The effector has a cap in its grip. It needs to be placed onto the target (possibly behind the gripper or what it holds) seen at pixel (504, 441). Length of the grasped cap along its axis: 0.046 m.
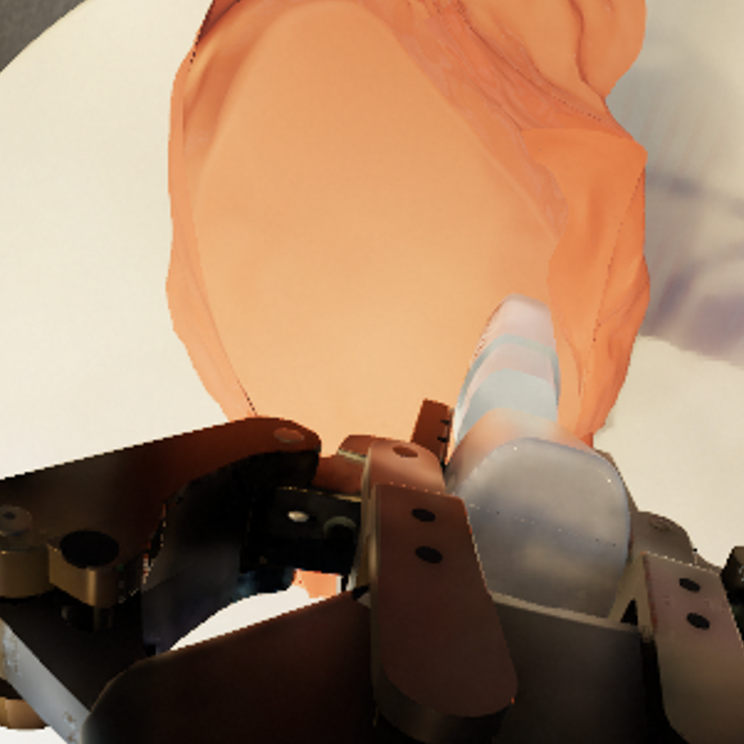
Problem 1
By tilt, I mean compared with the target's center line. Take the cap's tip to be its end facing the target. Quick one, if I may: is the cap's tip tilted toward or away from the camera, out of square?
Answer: Away

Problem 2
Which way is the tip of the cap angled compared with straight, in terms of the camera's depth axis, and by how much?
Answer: Away from the camera, 14°

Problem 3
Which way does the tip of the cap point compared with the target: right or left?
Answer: Left

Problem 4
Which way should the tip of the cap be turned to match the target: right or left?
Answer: Right
